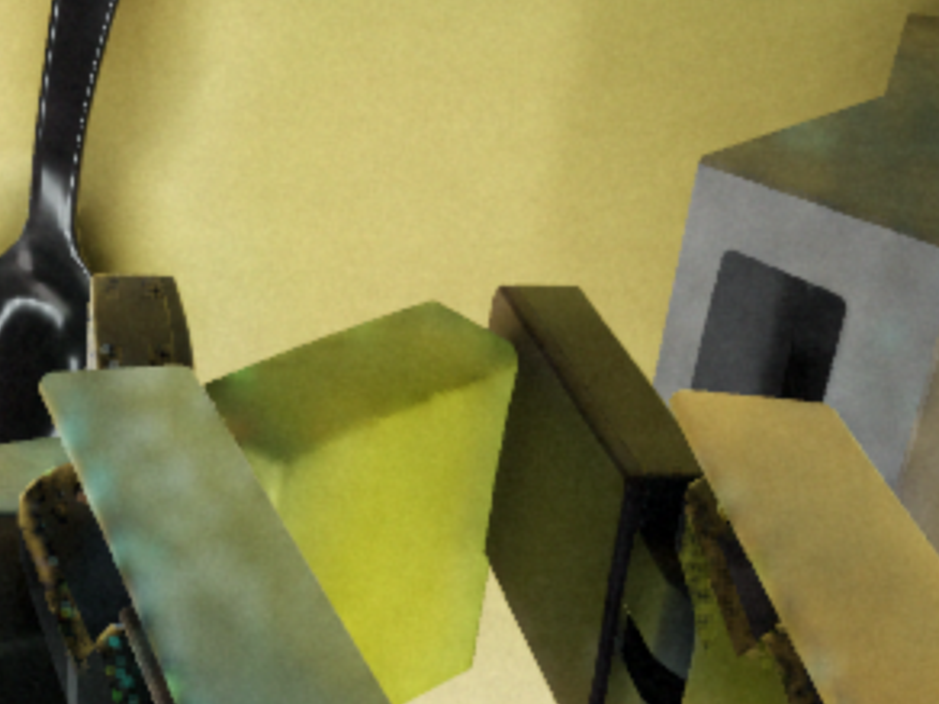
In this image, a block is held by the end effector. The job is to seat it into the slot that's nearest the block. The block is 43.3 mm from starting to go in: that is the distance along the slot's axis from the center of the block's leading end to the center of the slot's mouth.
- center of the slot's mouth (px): (745, 432)
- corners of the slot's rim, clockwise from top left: (721, 245), (850, 294), (769, 612), (654, 553)
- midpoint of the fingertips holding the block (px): (320, 391)
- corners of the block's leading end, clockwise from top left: (430, 291), (540, 346), (480, 667), (383, 605)
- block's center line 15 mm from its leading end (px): (332, 544)
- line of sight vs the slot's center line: 38°
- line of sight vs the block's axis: 47°
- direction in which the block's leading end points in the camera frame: [0.78, -0.34, 0.52]
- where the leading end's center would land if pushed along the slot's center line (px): (754, 356)

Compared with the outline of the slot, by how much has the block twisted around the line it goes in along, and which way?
Clockwise, 2°.

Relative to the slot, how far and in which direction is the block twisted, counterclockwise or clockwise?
It's twisted 2° clockwise.

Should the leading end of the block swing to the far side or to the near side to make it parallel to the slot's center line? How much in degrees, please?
far side, 1°

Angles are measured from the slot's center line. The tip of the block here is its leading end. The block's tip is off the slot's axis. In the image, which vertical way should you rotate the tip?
Down

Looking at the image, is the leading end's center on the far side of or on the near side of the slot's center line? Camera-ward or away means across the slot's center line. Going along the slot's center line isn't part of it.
near side

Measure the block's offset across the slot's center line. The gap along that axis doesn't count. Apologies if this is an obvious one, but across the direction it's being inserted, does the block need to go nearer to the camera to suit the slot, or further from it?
further

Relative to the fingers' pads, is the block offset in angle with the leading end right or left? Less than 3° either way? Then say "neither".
right
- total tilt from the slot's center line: 2°
